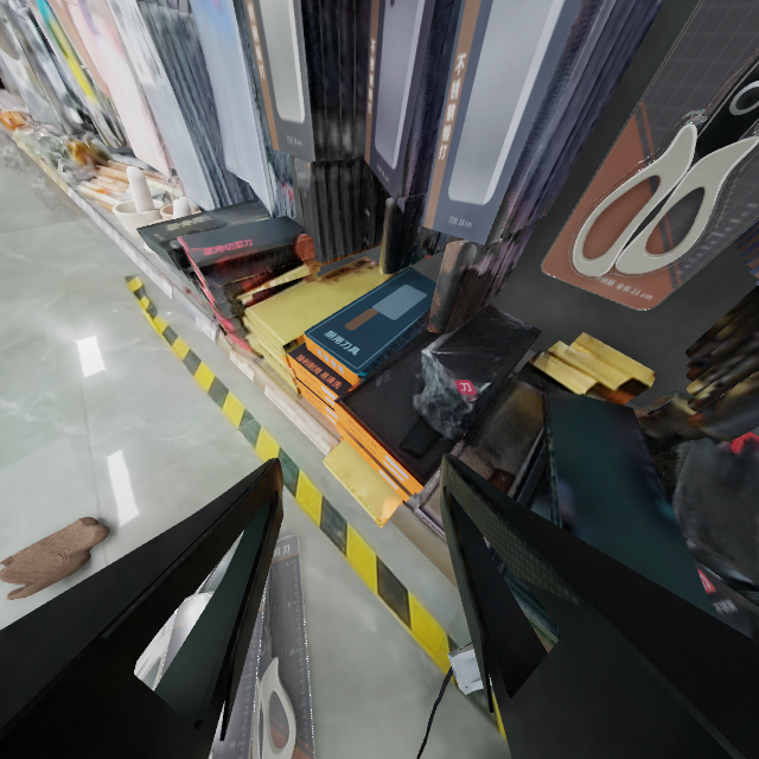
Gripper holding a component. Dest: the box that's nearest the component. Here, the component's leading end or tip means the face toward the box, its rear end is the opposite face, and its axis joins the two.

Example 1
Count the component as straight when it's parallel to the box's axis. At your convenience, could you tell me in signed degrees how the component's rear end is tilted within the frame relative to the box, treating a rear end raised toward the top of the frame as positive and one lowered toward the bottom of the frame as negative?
+7°
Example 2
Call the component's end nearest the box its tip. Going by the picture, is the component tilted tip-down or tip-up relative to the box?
tip-down
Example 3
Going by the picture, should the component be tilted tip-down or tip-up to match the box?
tip-up
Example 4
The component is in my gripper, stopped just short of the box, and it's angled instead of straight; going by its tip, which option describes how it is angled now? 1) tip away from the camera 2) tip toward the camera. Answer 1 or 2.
1
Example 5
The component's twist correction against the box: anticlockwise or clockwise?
The twist correction is clockwise.
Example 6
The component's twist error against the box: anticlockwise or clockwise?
The twist error is anticlockwise.
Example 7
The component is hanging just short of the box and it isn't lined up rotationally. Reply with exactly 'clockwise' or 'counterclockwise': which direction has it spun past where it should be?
counterclockwise
